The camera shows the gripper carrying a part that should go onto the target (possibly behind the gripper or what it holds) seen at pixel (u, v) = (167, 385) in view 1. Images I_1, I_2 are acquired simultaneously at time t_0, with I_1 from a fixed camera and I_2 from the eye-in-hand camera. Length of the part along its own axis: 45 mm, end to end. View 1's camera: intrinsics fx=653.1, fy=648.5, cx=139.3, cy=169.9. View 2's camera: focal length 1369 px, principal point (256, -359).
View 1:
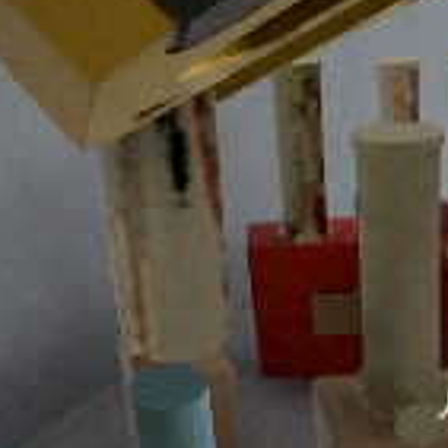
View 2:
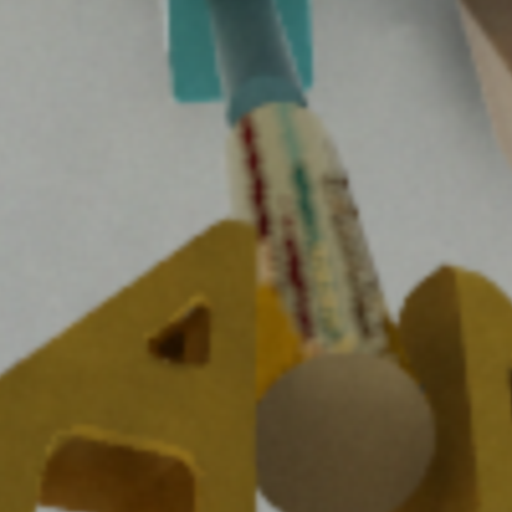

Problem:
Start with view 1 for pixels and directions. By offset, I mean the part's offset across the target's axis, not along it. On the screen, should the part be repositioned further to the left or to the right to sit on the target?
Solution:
It should be repositioned further to the left.
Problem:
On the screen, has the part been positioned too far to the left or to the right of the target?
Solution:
It has been positioned too far to the right.
